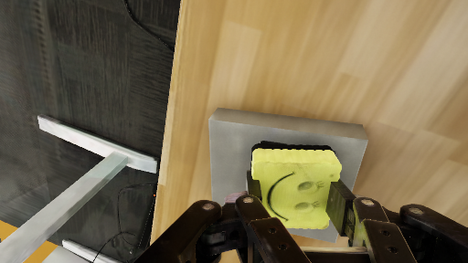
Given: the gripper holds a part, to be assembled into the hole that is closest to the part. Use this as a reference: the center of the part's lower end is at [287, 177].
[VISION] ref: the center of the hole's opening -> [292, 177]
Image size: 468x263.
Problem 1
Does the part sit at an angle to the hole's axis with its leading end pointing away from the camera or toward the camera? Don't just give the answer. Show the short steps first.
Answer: Leading end at [287, 177]
20 mm back along its center line: [293, 197]
If it were straight, that would be at [285, 198]
The difference has a component of 1.4 px toward the camera
At about 1.25 px/mm, that's 1.4 / 1.25 = 1.1 mm
Its tail end leans asin(1.1 / 20) = 3° that way, so its leading end points away from the camera
So: away
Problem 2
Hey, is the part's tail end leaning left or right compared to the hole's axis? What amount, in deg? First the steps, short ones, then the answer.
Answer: Leading end at [287, 177]
20 mm back along its center line: [293, 197]
If it were straight, that would be at [285, 198]
The difference has a component of 7.8 px right
At about 1.72 px/mm, that's 7.8 / 1.72 = 4.5 mm
Its tail end leans asin(4.5 / 20) = 13° that way, so its leading end points left
So: right, 13 degrees
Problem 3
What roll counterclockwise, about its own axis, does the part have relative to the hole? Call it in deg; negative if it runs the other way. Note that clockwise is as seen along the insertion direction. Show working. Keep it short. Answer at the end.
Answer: Across its leading end, its midline runs from [249, 176] to [325, 178]
Matched to the hole, that would run from [249, 176] to [325, 178]
So it's rolled about 0°
So: 0
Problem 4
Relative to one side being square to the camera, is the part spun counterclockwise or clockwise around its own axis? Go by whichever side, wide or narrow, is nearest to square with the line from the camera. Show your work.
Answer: Across its leading end, its midline runs from [249, 176] to [325, 178]
Square to the camera, that would run from [251, 186] to [326, 168]
So it's rolled about 18° clockwise
So: clockwise
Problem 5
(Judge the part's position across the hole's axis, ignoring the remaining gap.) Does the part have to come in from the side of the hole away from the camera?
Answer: No
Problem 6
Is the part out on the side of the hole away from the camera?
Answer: No
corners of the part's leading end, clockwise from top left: [251, 142], [332, 144], [319, 208], [248, 206]
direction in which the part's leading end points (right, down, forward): [0.03, -0.43, 0.90]
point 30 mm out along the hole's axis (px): [289, 206]
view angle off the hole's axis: 38 degrees
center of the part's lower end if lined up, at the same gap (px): [291, 189]
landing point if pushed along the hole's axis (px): [289, 166]
